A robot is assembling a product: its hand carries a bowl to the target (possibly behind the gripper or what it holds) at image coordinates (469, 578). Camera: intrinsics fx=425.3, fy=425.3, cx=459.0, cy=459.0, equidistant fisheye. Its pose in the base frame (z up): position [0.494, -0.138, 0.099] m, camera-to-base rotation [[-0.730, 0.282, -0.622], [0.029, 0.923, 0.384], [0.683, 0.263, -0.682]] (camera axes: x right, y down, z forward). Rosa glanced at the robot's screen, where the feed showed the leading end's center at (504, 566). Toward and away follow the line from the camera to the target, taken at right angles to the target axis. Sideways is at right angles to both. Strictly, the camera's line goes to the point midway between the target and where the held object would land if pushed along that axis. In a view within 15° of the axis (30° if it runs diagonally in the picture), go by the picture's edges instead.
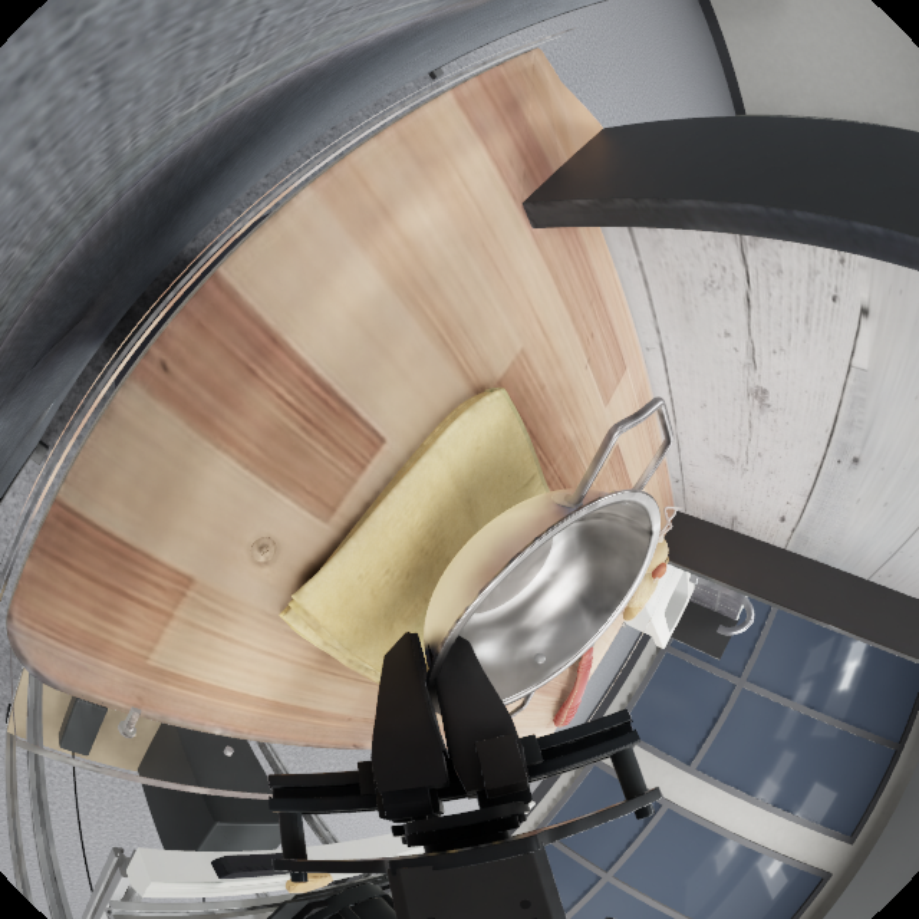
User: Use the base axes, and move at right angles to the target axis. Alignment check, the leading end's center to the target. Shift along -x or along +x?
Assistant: +x
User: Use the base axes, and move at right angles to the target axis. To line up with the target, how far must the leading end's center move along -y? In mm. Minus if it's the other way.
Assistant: -7
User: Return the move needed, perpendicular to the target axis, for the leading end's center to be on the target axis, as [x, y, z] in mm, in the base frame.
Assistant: [7.7, 6.8, 0.0]
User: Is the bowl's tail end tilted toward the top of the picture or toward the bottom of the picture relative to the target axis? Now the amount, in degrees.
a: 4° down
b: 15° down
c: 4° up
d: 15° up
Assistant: b
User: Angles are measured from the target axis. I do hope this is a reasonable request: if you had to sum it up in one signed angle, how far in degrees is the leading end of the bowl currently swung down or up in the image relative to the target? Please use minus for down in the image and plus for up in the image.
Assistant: +15°
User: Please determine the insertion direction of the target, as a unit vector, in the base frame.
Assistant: [0.00, 0.00, -1.00]
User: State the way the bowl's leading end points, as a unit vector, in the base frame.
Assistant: [-0.19, -0.18, -0.97]
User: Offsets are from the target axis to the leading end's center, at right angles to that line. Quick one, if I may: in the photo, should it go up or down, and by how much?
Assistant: Down, 10 mm
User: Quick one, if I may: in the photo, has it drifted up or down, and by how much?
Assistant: Up, 10 mm
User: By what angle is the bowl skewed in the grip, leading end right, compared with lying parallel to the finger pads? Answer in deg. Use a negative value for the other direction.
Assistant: -21
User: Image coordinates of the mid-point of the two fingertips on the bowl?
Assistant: (426, 647)
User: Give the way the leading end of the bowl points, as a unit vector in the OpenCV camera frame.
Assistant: [-0.53, -0.47, 0.71]
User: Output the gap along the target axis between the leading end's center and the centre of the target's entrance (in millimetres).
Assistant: 10 mm
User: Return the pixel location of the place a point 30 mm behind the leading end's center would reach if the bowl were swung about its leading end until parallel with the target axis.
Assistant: (572, 603)
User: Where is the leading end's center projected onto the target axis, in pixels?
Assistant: (489, 590)
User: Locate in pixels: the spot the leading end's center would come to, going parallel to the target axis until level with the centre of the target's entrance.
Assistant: (484, 555)
